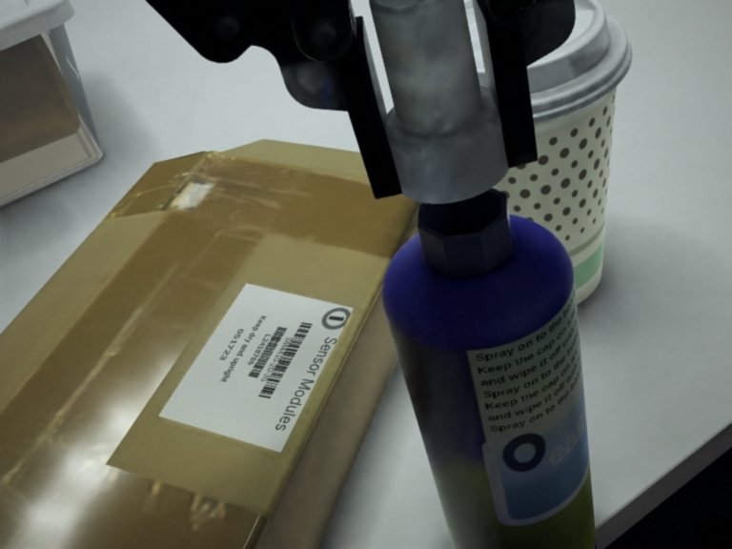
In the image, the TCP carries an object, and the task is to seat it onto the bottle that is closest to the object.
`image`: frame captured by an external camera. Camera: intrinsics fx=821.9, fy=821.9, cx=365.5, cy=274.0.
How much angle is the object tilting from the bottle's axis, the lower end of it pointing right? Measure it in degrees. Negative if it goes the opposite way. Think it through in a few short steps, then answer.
Lower end at (452, 167)
30 mm back along its center line: (427, 55)
If it were straight, that would be at (429, 53)
The difference has a component of 2.0 px left
At about 4.63 px/mm, that's 2.0 / 4.63 = 0.4 mm
Its tail end leans asin(0.4 / 30) = 1° that way, so its lower end points right
=> 1
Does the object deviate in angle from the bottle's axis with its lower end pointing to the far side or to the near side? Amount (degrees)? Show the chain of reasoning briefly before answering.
Lower end at (452, 167)
30 mm back along its center line: (427, 55)
If it were straight, that would be at (429, 53)
The difference has a component of 1.2 px to the near side
At about 2.03 px/mm, that's 1.2 / 2.03 = 0.6 mm
Its tail end leans asin(0.6 / 30) = 1° that way, so its lower end points to the far side
=> 1 deg to the far side
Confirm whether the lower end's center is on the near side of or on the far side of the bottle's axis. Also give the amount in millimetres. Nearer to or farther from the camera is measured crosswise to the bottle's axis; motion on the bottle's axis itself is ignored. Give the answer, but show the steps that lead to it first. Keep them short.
Lower end at (452, 167), bottle at (461, 210)
Gap along the axis ≈ 11.2 mm
Pushed straight on, it lands at (459, 204)
Its miss has a component of 6.4 px to the far side
Scale that way ≈ 2.37 px/mm
Offset = 6.4 / 2.37 = 2.7 mm
=> 2.7 mm to the far side
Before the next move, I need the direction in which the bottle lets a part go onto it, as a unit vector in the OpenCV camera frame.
[0.23, 0.74, 0.63]
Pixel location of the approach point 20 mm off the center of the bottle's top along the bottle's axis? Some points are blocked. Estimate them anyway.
(448, 141)
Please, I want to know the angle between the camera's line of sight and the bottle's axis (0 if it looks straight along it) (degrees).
54
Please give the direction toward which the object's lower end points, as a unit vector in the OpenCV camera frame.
[0.24, 0.73, 0.64]
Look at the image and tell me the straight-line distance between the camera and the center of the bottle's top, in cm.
20.5 cm
